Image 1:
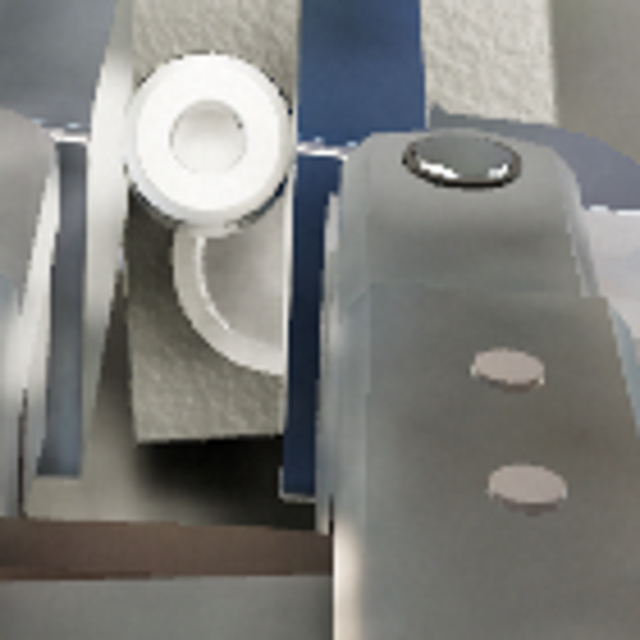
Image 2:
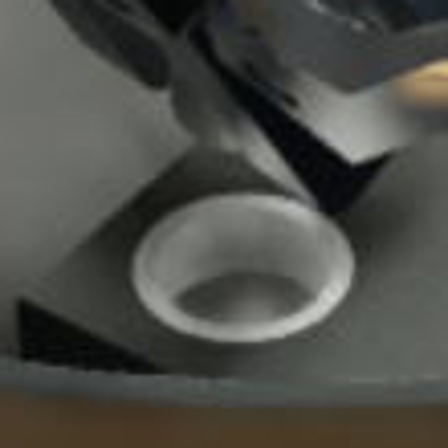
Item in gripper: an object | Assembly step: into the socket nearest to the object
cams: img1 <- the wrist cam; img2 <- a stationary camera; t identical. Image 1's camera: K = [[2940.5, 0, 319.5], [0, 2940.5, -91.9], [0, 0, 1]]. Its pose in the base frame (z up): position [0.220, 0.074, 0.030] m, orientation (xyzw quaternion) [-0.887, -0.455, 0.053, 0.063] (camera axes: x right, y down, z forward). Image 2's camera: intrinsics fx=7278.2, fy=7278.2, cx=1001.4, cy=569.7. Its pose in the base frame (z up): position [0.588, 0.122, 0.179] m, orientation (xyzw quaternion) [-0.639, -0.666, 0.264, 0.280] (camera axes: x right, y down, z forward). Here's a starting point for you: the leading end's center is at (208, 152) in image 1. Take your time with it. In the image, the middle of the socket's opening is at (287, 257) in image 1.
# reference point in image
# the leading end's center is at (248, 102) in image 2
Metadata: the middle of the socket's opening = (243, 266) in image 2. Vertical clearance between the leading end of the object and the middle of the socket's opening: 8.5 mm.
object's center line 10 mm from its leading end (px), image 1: (207, 138)
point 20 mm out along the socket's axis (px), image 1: (271, 243)
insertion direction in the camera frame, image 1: [0.04, 0.16, 0.99]
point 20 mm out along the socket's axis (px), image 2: (232, 52)
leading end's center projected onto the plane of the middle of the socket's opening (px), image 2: (252, 191)
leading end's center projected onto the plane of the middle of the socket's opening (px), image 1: (217, 162)

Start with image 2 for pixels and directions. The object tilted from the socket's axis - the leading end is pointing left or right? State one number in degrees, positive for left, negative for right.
3

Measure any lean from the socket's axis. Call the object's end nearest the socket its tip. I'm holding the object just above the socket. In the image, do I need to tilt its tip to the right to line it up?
Yes

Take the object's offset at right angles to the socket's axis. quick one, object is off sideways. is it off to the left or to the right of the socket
to the right

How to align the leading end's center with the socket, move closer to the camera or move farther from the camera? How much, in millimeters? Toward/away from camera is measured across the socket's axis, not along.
8 mm closer

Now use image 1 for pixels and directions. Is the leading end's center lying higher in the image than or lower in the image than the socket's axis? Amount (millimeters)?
6 mm higher

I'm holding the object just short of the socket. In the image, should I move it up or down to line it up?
down
